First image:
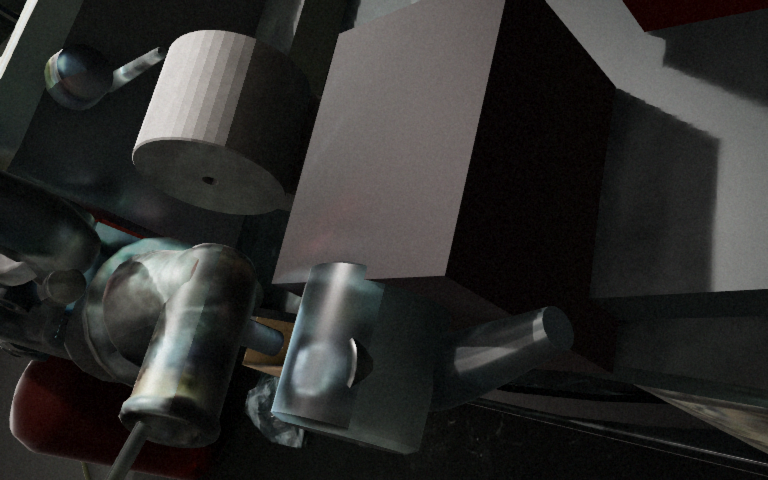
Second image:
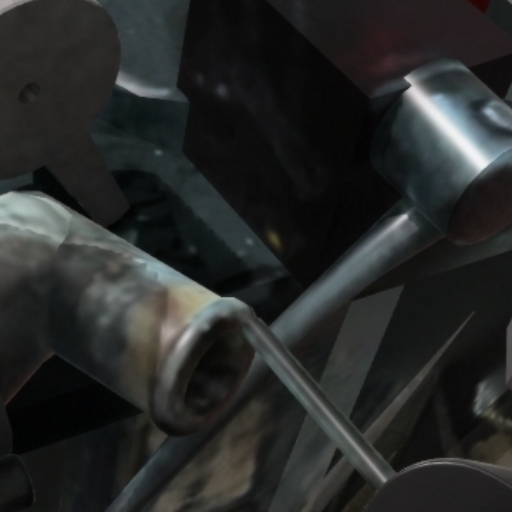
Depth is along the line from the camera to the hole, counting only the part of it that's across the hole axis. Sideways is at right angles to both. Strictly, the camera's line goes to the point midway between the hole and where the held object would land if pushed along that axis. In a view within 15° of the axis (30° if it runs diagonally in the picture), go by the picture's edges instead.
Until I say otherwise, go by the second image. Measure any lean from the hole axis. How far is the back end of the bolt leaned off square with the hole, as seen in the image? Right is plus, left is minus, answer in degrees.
-2°
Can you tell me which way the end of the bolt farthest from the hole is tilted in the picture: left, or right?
Left
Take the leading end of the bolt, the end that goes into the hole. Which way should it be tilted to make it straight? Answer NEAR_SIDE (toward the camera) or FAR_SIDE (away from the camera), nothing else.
NEAR_SIDE
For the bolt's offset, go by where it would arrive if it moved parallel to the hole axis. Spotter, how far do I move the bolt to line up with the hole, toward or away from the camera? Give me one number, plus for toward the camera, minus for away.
+1.8 mm
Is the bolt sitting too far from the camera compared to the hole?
Yes
